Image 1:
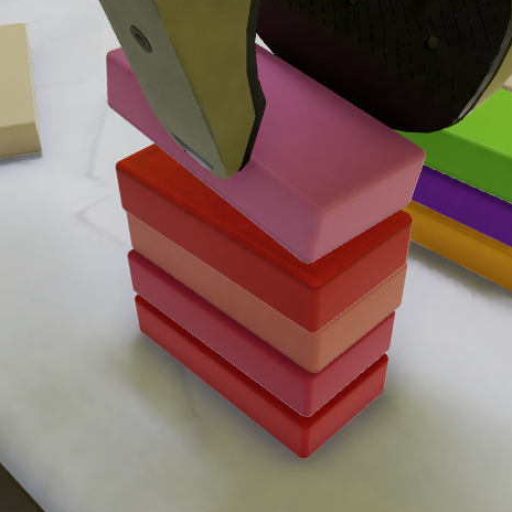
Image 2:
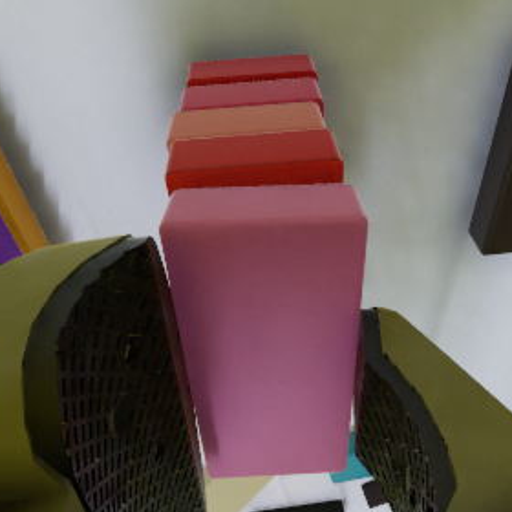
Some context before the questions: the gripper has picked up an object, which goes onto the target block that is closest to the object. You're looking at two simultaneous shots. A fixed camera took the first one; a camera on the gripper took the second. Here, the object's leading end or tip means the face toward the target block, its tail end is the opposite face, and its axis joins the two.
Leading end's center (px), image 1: (251, 153)
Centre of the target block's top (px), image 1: (254, 186)
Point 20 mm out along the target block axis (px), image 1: (252, 98)
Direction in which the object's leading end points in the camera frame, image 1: [-0.09, 0.68, 0.73]
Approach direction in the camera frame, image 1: [0.04, 0.73, 0.68]
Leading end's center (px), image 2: (271, 329)
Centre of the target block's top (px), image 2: (267, 298)
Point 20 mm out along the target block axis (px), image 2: (274, 379)
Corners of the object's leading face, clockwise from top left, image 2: (170, 186), (356, 180), (339, 425), (212, 431)
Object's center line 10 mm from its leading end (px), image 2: (272, 365)
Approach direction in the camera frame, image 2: [-0.10, -0.70, 0.71]
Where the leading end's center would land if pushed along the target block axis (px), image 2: (268, 300)
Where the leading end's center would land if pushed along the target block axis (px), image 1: (252, 185)
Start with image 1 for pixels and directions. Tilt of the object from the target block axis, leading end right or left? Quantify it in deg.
Left, 8°
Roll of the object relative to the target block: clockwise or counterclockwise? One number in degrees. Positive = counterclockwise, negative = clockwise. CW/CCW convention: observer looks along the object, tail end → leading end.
-2
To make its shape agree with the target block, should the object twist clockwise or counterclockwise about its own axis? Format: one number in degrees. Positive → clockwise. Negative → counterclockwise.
-2
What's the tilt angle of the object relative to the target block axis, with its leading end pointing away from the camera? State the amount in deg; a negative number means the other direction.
4
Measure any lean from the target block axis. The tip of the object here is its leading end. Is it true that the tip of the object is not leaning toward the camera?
Yes
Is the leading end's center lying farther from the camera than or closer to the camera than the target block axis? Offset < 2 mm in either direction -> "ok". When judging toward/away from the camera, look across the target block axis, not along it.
ok
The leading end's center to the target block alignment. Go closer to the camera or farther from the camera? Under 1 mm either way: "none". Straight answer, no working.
none
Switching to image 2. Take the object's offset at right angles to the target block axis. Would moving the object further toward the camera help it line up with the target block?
Yes
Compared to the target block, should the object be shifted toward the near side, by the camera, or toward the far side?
Toward the near side, 0.6 mm.
